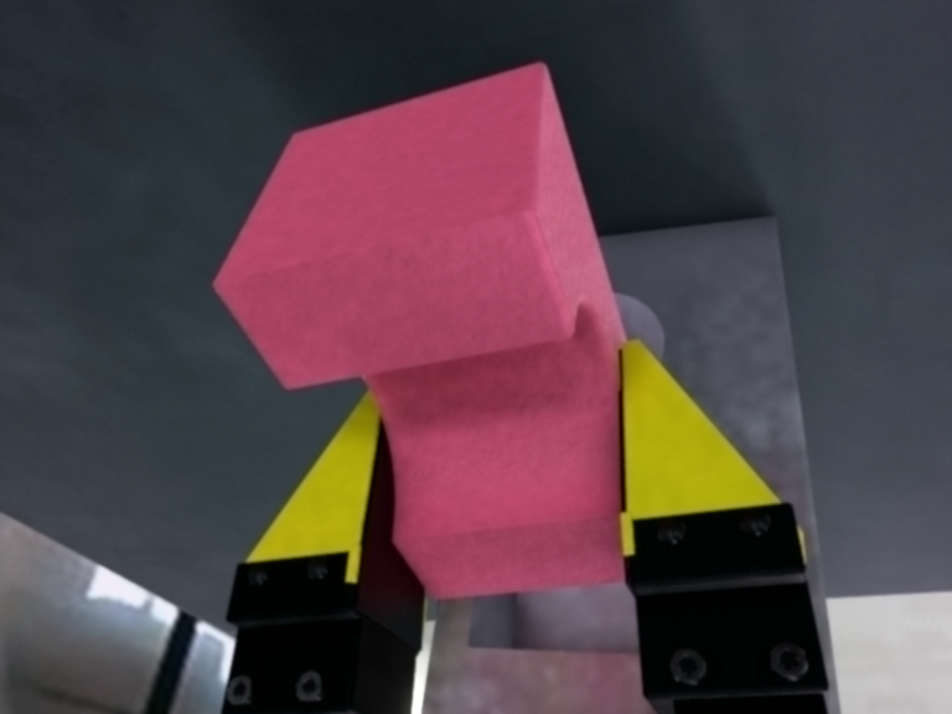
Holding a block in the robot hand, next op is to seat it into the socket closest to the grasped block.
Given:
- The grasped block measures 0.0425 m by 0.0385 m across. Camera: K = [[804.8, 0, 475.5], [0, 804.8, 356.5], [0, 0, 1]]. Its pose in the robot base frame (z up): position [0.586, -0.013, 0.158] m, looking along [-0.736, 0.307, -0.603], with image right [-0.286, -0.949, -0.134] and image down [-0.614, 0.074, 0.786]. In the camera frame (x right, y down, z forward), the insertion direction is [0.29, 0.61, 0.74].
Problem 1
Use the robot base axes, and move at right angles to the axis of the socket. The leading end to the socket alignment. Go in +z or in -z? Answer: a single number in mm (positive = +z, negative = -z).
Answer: -2.7
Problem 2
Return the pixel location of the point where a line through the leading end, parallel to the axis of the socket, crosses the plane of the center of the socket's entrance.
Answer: [577, 571]
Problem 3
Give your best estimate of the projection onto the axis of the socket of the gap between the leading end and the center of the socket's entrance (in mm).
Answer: 32.9 mm
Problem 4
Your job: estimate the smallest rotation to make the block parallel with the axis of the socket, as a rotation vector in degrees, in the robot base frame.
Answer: [0, -7, -4]
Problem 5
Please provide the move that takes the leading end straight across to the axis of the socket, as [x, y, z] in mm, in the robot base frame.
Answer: [0.0, 0.9, -2.7]
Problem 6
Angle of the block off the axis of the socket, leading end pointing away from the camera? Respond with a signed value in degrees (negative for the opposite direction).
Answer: -8
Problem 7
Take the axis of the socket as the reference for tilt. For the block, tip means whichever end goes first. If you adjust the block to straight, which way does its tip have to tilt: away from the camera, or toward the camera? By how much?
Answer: Away from the camera, 8 degrees
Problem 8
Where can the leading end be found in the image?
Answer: [544, 501]
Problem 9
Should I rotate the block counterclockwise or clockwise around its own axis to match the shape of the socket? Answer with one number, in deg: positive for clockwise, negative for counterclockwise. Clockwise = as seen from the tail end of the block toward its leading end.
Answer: 5
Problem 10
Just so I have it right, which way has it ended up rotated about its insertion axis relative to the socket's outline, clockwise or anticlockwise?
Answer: Anticlockwise
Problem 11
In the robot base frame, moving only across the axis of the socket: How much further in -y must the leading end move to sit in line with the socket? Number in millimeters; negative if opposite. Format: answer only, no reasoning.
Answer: -0.9
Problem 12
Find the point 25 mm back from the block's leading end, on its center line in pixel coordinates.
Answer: [505, 417]
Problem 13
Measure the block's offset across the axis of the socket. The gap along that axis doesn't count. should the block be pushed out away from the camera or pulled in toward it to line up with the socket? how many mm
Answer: pushed out away from the camera, 2.8 mm
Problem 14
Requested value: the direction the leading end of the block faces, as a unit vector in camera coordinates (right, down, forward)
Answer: [0.33, 0.70, 0.63]
